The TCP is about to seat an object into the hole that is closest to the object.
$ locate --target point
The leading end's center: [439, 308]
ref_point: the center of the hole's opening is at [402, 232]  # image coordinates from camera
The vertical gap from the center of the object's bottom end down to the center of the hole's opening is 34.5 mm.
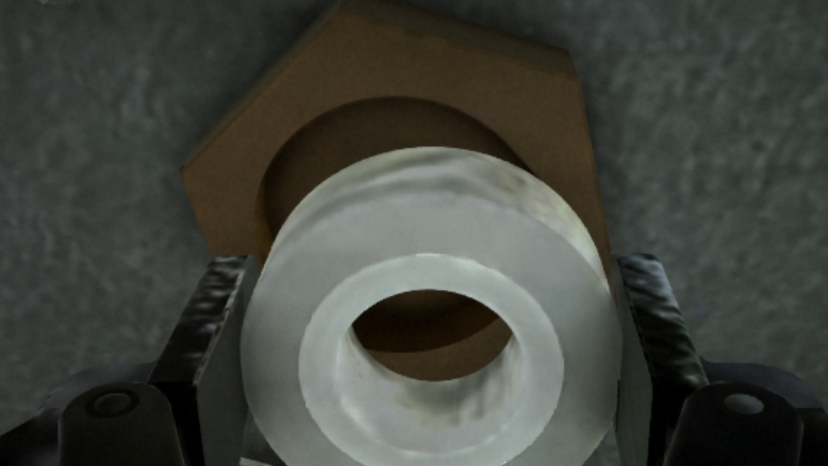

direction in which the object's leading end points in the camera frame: [0.06, -0.42, 0.90]
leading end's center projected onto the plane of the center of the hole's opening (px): [440, 213]
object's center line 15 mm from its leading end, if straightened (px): [439, 362]
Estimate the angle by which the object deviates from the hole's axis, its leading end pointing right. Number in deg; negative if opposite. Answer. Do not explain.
1
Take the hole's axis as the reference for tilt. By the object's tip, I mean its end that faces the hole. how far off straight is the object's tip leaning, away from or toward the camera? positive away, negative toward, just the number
+3°
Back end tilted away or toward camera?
toward
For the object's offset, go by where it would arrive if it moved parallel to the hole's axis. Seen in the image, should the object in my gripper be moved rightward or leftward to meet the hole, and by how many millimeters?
Leftward, 7.0 mm
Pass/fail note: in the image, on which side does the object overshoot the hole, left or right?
Right
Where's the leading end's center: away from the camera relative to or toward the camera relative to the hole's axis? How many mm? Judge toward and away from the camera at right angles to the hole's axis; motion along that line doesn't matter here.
toward, 4.3 mm
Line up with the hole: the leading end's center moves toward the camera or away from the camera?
away
